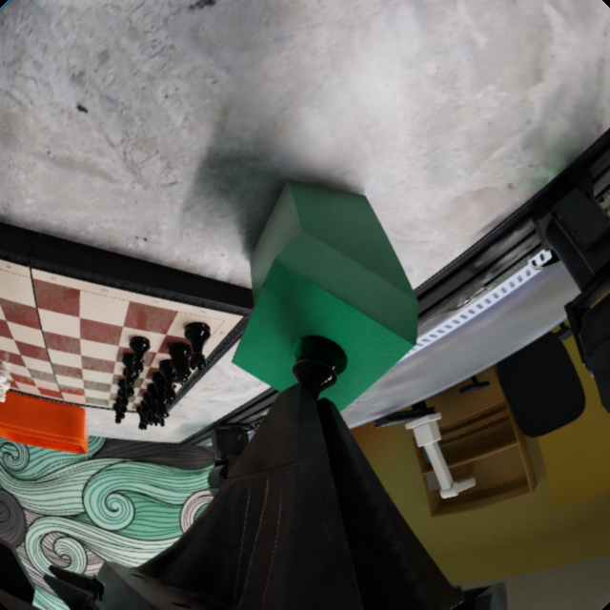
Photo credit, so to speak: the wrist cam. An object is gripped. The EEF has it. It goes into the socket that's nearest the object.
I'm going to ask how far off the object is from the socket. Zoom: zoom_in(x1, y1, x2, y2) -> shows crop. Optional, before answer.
zoom_in(270, 320, 370, 420)
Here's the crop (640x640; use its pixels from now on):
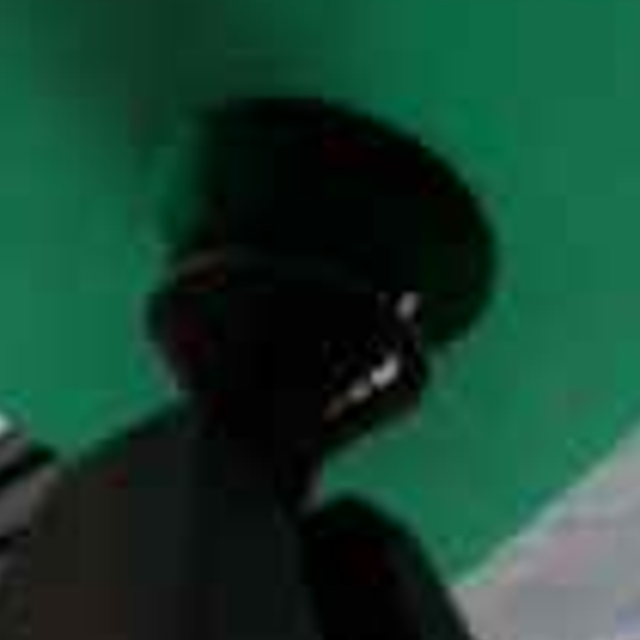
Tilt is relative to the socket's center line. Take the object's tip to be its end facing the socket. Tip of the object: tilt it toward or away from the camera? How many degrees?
Away, 14.7°
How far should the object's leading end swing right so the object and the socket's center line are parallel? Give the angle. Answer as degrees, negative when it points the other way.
7.3
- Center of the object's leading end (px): x=303, y=283
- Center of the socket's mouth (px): x=321, y=236
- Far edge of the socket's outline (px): x=276, y=341
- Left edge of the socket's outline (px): x=157, y=165
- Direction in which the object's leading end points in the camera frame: [0.26, -0.76, 0.60]
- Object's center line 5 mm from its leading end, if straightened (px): x=274, y=348
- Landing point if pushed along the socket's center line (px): x=321, y=241
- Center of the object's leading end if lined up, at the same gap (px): x=303, y=278
